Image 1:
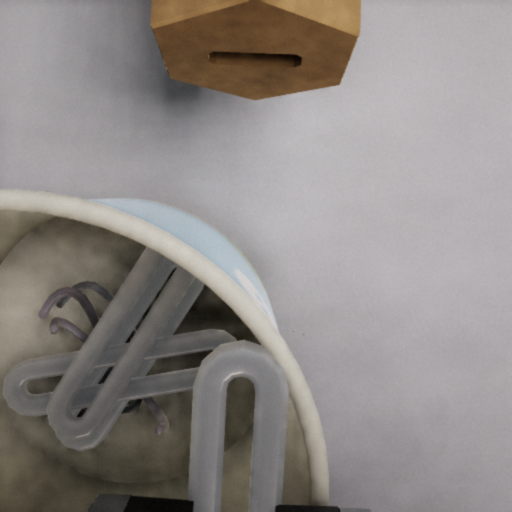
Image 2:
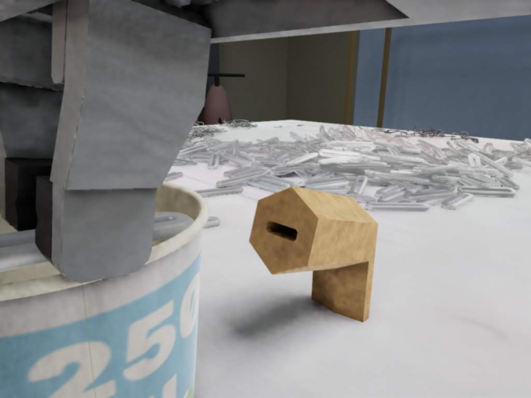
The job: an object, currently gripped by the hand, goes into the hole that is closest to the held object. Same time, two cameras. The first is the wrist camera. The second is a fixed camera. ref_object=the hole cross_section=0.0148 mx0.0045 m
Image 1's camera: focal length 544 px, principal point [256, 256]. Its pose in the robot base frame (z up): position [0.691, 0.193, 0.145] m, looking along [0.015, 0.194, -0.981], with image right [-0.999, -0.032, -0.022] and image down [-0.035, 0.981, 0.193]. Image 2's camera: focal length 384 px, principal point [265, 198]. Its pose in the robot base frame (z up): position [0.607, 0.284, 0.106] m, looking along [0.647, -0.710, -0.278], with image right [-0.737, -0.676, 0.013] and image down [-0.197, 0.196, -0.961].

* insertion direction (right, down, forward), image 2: [0.64, 0.09, 0.76]
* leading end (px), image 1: [243, 341]
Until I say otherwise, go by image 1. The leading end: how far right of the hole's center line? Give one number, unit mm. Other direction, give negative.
-0.1
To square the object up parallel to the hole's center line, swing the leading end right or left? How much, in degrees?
left, 1 degree
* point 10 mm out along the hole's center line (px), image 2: [264, 230]
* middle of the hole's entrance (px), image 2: [281, 230]
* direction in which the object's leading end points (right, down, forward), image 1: [0.06, -0.99, -0.10]
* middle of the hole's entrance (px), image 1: [255, 59]
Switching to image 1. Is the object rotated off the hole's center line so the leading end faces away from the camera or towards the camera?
towards
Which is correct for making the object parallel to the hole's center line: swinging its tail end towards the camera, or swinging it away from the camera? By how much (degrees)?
towards, 11 degrees
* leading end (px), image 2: [189, 220]
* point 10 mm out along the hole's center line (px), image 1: [252, 120]
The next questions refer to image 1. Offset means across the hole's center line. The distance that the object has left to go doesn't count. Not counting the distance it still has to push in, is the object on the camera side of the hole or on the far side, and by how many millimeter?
On the camera side, 2.0 mm.
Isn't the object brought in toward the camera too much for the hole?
Yes
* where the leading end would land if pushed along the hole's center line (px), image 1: [254, 53]
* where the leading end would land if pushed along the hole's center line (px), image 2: [282, 225]
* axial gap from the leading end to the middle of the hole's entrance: 44.3 mm
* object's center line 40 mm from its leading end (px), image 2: [34, 246]
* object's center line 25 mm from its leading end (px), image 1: [234, 502]
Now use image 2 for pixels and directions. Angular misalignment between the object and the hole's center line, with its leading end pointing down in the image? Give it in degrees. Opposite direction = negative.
-11
